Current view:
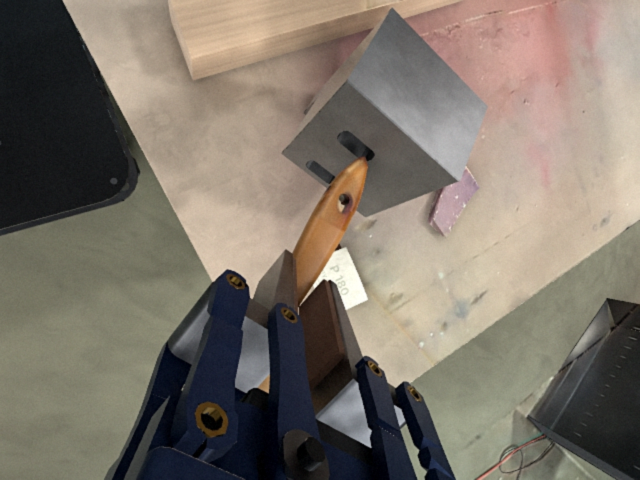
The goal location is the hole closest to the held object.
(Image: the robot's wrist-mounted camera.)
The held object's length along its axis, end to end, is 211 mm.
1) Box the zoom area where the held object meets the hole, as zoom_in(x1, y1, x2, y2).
zoom_in(280, 110, 430, 260)
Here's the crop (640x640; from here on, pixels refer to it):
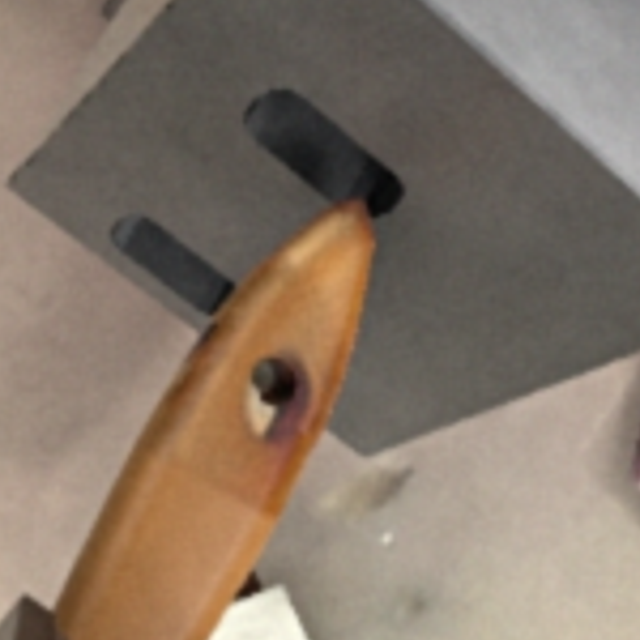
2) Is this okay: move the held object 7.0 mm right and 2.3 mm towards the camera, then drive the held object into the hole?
No. That move goes the wrong way. Move the held object 7.0 mm left and 2.3 mm towards the camera. Then guide it straight in.
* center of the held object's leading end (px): [357, 204]
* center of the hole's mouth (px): [323, 156]
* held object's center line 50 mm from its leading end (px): [193, 506]
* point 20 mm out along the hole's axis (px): [262, 269]
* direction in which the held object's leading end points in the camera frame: [0.45, -0.83, 0.35]
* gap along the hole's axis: 2.4 mm
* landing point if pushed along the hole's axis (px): [364, 191]
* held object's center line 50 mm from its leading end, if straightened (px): [199, 505]
